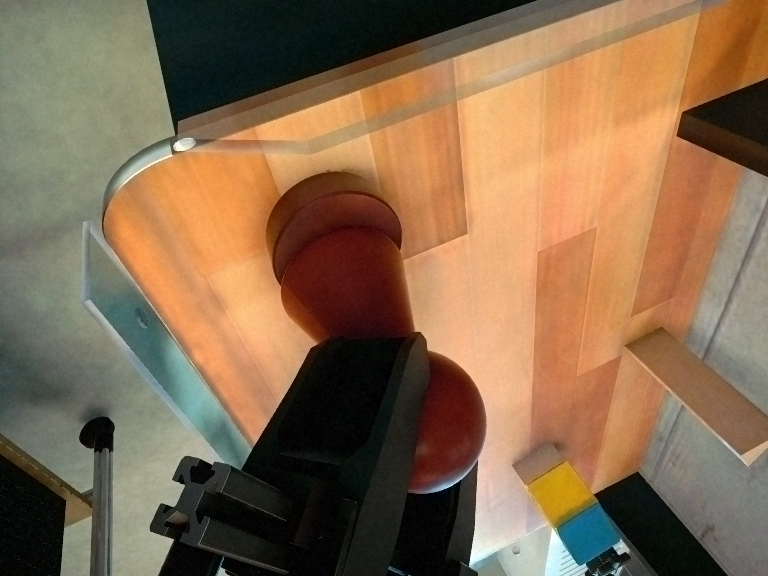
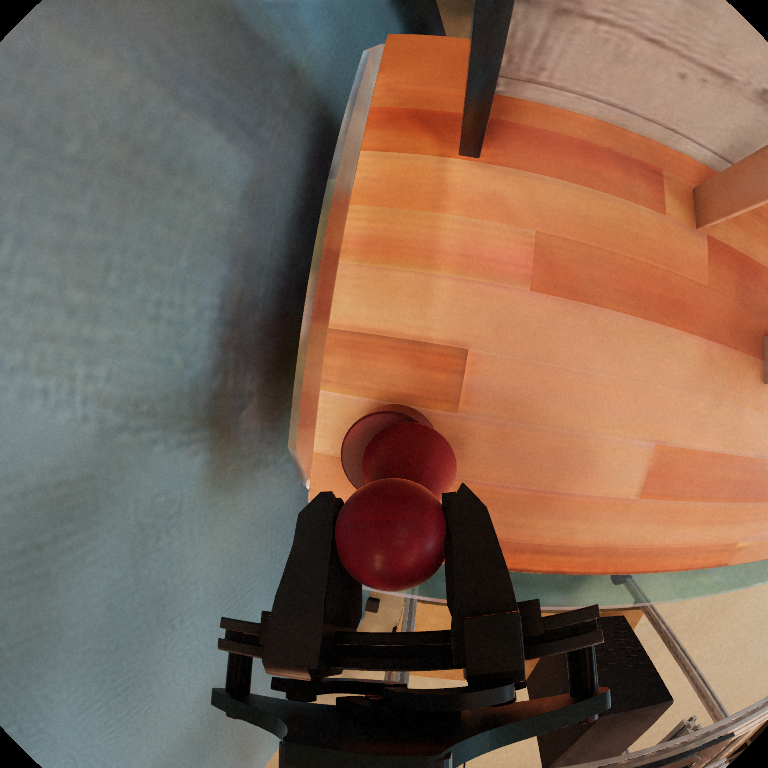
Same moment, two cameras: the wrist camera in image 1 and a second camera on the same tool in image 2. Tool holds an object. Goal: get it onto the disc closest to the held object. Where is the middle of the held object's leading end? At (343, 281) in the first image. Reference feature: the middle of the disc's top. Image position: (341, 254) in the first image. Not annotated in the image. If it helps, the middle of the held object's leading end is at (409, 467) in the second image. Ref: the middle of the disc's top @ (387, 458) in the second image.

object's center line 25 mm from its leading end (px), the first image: (372, 334)
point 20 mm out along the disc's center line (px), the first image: (364, 295)
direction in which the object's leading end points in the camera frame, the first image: [-0.37, -0.59, 0.72]
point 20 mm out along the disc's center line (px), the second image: (380, 476)
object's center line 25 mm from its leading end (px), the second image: (403, 491)
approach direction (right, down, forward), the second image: [0.13, -0.11, 0.99]
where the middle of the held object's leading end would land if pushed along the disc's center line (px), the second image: (409, 467)
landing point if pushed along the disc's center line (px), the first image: (342, 280)
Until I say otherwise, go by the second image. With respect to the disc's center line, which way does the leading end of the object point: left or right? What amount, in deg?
right, 1°
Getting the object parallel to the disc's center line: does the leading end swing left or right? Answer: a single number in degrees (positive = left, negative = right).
+1
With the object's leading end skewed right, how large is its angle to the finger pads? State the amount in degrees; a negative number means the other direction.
0
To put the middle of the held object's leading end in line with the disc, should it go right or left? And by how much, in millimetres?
left, 9.8 mm
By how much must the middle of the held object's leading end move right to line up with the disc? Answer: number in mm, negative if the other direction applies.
-9.8
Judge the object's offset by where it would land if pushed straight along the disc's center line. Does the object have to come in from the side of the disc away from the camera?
Yes
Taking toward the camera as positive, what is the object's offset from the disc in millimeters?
-0.8 mm
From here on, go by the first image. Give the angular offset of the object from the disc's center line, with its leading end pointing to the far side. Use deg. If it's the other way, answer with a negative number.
+1
